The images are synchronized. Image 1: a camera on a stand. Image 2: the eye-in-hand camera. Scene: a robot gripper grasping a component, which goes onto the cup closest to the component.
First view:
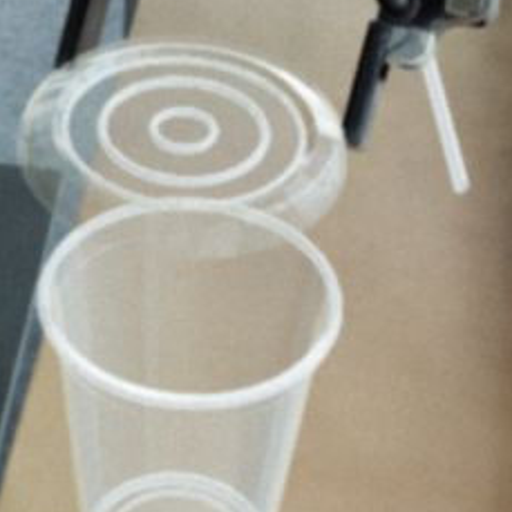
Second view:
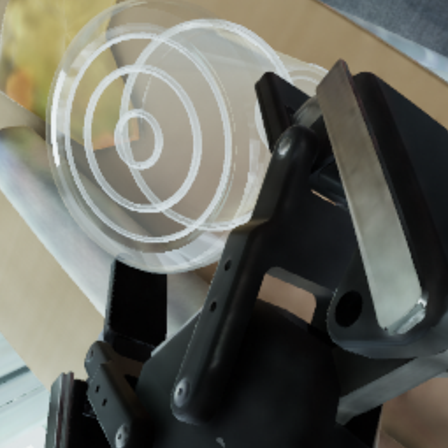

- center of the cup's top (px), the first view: (189, 293)
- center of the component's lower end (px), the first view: (181, 151)
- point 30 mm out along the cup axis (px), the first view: (193, 219)
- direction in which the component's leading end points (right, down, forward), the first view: [-0.03, 0.76, 0.64]
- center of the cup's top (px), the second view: (199, 125)
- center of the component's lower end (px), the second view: (152, 136)
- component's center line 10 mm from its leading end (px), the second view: (134, 139)
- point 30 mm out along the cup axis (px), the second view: (157, 130)
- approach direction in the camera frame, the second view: [0.53, -0.08, 0.84]
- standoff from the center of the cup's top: 47.3 mm
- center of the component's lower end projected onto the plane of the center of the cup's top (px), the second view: (221, 127)
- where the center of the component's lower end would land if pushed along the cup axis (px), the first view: (175, 270)
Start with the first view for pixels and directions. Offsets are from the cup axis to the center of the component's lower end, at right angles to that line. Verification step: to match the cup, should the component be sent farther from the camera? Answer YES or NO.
NO
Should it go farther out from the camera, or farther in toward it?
Farther in toward the camera, 10.3 mm.
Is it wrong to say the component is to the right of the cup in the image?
Yes
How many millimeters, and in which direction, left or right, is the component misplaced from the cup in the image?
4.6 mm, left
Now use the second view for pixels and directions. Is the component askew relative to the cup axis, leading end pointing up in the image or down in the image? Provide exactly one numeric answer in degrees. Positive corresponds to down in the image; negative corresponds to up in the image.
-2
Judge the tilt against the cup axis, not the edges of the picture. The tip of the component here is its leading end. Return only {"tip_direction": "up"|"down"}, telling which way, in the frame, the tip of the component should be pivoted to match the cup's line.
{"tip_direction": "down"}
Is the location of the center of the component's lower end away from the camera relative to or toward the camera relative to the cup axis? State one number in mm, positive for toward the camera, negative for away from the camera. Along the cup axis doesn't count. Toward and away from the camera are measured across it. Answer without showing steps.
11.1
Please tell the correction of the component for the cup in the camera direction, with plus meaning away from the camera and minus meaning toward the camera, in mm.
+11.1 mm
